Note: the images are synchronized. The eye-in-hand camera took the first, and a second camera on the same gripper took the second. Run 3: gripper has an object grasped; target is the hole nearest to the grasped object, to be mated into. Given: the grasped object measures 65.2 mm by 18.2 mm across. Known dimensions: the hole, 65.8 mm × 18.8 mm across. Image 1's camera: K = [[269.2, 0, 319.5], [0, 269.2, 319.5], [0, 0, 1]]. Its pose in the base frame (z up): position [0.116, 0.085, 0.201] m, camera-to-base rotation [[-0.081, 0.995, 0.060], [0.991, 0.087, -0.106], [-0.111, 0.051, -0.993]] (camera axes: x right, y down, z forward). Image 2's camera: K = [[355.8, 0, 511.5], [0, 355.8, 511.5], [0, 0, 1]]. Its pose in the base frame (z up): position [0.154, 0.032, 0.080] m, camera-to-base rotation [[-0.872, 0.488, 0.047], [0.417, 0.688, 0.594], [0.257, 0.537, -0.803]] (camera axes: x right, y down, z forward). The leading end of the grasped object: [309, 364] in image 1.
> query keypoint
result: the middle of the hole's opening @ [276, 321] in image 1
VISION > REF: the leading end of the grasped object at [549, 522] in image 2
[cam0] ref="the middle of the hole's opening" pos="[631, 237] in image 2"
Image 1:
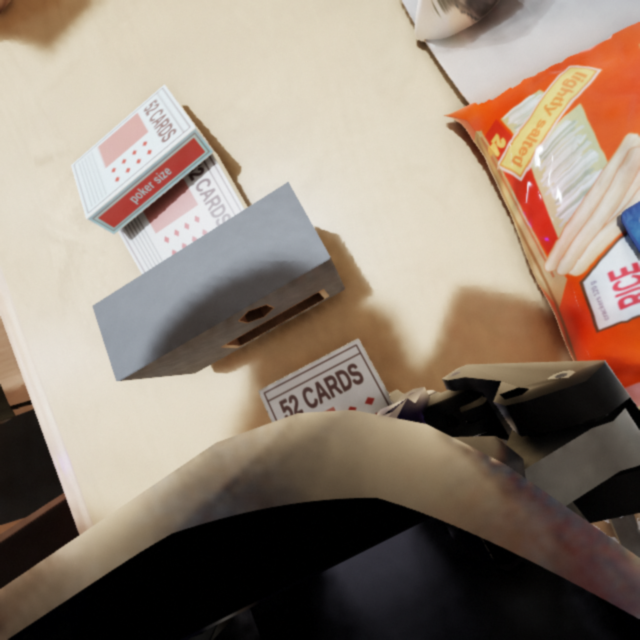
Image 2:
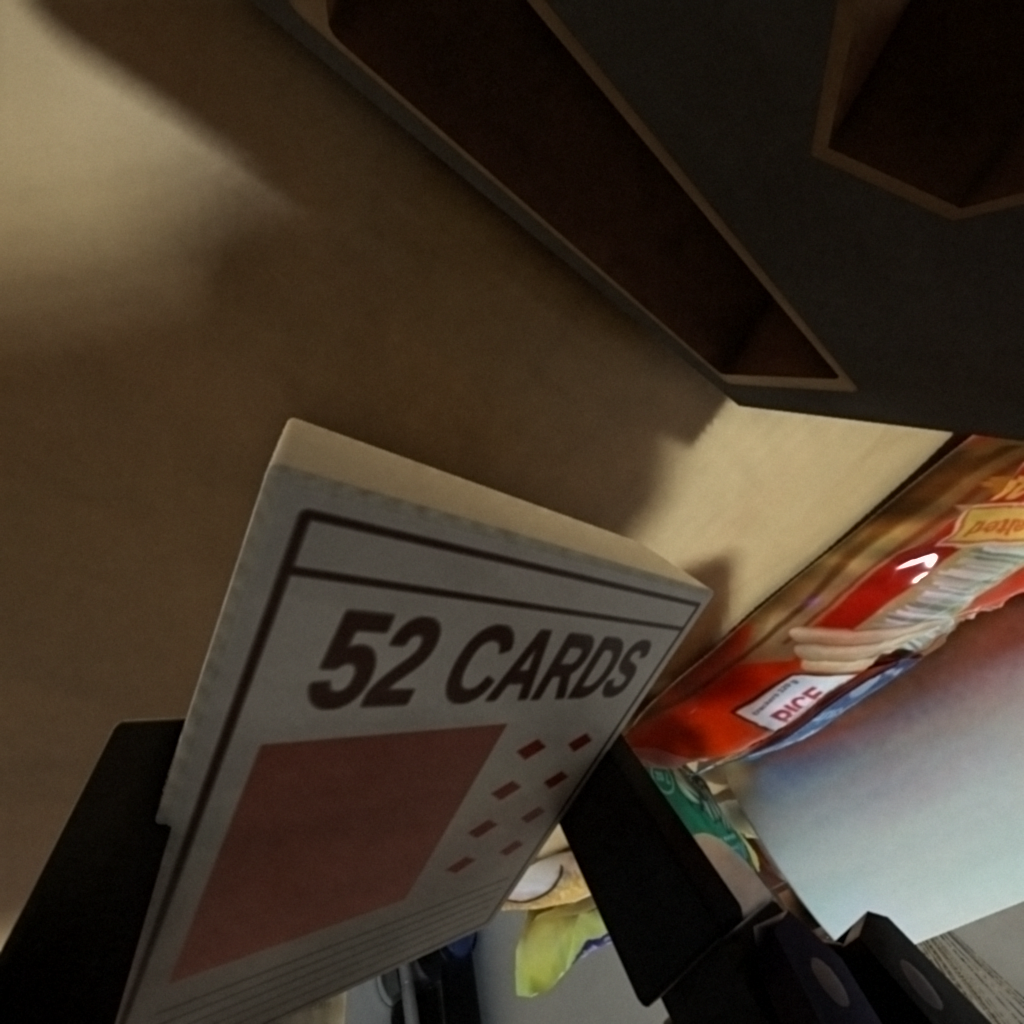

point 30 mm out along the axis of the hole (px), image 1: [297, 363]
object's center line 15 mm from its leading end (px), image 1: [321, 387]
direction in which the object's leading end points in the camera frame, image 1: [-0.45, -0.87, 0.19]
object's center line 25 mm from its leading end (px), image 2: [475, 663]
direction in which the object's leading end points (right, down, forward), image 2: [0.44, -0.87, -0.21]
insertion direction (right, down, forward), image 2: [0.43, -0.88, -0.20]
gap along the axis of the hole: 34.3 mm
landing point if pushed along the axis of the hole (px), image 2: [678, 274]
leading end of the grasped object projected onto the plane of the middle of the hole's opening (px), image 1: [285, 315]
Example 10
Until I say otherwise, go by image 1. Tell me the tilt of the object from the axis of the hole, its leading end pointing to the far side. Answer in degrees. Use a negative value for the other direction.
-1
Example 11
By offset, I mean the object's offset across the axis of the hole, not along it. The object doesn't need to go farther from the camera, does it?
Yes, it does.
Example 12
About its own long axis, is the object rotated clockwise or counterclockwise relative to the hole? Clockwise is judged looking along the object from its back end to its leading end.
clockwise
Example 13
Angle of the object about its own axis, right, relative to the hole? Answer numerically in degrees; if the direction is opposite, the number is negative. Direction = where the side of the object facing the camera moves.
6
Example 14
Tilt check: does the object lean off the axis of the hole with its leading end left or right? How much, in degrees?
0°
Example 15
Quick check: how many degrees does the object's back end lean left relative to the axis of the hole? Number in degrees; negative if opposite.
0
